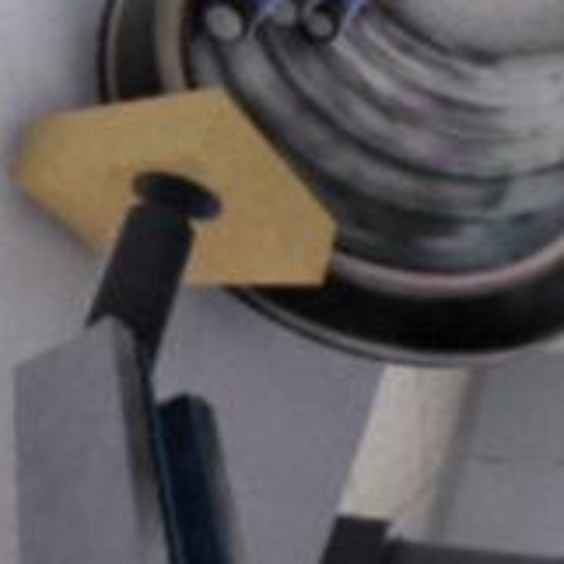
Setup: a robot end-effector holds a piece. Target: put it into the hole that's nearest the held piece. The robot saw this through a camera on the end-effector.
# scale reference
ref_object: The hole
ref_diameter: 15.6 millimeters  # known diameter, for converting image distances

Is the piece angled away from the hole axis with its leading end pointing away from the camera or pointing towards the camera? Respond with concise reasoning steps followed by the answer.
Leading end at (160, 219)
20 mm back along its center line: (129, 310)
If it were straight, that would be at (127, 316)
The difference has a component of 5.1 px towards the camera
At about 1.74 px/mm, that's 5.1 / 1.74 = 2.9 mm
Its tail end leans asin(2.9 / 20) = 8° that way, so its leading end points away from the camera
Final answer: Away
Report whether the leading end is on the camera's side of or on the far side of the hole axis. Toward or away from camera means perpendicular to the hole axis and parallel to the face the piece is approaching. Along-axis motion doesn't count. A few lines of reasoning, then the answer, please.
Leading end at (160, 219), hole at (176, 197)
Gap along the axis ≈ 9.1 mm
Pushed straight in, it lands at (175, 178)
Its miss has a component of 17.5 px towards the camera
Scale that way ≈ 2.31 px/mm
Offset = 17.5 / 2.31 = 7.6 mm
Final answer: Camera's side
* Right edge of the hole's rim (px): (214, 209)
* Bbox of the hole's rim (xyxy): [139, 175, 214, 217]
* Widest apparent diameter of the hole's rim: 78 px
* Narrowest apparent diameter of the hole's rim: 34 px
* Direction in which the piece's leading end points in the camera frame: [0.23, -0.77, 0.59]
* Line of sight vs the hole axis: 64 deg
